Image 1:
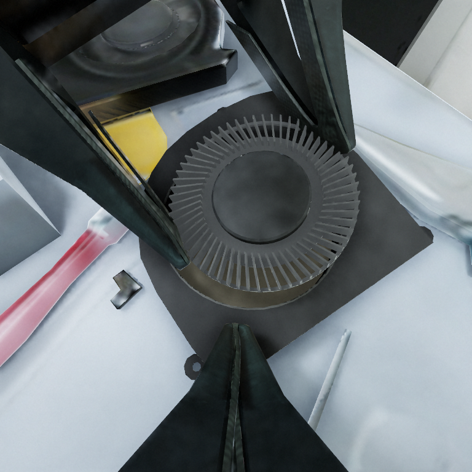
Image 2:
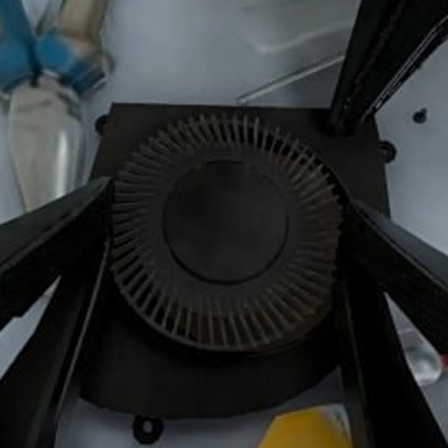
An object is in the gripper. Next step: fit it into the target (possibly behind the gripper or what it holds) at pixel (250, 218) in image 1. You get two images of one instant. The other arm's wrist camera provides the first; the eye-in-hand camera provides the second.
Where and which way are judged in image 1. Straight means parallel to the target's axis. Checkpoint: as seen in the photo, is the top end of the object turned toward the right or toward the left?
left

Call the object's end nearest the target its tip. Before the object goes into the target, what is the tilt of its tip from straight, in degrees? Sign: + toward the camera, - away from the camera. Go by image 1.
-5°

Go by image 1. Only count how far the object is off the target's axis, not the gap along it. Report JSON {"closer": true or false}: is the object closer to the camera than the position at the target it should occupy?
{"closer": false}

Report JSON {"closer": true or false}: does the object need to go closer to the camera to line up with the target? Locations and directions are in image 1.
{"closer": true}

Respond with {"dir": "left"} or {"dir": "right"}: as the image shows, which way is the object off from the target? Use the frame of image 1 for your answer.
{"dir": "right"}

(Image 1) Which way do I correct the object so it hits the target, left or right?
left

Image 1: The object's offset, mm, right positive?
2.8 mm
